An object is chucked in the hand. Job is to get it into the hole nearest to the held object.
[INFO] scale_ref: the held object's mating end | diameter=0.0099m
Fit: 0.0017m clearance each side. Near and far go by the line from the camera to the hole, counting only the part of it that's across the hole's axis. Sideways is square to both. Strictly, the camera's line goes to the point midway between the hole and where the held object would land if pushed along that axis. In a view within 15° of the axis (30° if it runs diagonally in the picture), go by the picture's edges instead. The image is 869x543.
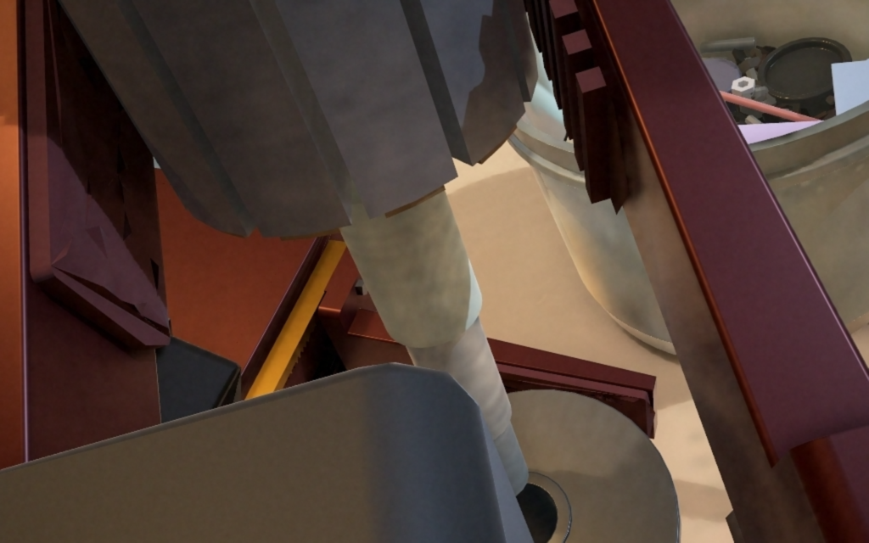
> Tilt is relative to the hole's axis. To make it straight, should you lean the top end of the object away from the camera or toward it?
toward

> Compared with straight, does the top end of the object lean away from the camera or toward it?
away

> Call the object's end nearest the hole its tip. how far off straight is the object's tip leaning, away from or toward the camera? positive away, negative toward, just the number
-3°

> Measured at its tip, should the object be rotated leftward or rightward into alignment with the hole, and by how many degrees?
Rightward, 6°

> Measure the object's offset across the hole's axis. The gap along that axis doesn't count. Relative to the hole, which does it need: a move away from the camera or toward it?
toward
